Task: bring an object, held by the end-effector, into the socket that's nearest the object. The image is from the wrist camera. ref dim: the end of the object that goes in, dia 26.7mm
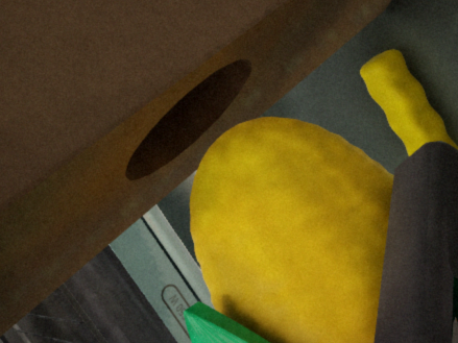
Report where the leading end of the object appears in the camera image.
[227, 135]
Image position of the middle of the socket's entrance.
[191, 120]
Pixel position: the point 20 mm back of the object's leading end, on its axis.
[302, 238]
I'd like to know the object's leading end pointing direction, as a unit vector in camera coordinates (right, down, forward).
[-0.59, -0.75, 0.30]
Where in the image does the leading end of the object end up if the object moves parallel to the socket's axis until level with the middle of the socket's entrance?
[199, 107]
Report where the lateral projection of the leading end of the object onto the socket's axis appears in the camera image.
[218, 148]
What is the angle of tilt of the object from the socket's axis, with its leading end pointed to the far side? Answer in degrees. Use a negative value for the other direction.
10
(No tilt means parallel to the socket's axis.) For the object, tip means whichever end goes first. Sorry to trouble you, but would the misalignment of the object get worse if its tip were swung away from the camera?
Yes
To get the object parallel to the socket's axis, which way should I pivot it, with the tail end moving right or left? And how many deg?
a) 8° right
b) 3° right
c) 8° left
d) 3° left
a
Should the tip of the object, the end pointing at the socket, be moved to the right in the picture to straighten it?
No
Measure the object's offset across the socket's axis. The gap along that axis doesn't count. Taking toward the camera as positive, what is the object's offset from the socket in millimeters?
2.6 mm
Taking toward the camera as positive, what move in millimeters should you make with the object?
-2.6 mm
